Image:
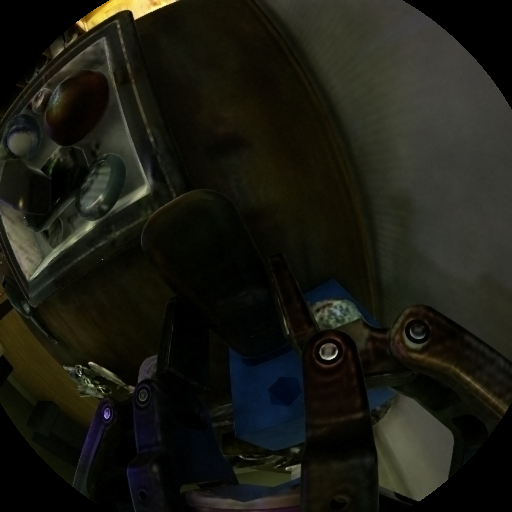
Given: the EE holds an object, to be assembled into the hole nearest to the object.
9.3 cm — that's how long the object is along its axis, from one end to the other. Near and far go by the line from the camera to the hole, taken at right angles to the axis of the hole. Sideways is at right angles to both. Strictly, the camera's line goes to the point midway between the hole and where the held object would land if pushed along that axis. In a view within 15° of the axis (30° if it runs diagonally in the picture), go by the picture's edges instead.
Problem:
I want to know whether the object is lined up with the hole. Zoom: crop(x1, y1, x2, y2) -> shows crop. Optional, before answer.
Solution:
crop(80, 170, 370, 460)
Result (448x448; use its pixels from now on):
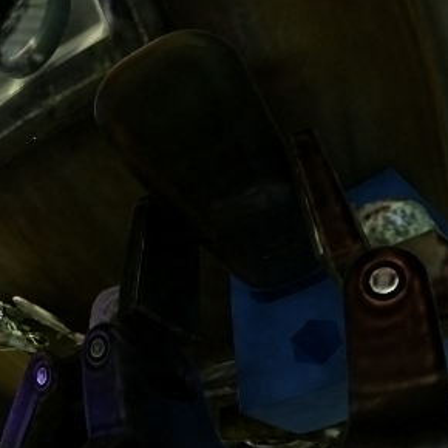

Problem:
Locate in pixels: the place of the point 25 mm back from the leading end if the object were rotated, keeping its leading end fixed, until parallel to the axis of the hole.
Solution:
[264, 229]

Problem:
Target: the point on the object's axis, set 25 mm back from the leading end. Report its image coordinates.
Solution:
[269, 240]

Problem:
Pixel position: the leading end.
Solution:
[295, 272]

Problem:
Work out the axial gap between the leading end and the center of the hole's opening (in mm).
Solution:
0.9

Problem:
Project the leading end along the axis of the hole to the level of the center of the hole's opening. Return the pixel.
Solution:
[296, 273]

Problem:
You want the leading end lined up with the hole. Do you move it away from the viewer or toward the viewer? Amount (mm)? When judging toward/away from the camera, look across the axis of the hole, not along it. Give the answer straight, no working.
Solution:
0.0 mm

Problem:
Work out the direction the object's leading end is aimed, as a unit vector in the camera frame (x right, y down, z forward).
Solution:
[0.38, 0.73, 0.56]

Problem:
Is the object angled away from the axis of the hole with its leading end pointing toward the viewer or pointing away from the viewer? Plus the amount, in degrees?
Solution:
12° away

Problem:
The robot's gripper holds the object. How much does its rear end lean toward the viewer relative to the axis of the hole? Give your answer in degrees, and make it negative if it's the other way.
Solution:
12

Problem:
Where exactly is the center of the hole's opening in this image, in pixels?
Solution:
[296, 273]
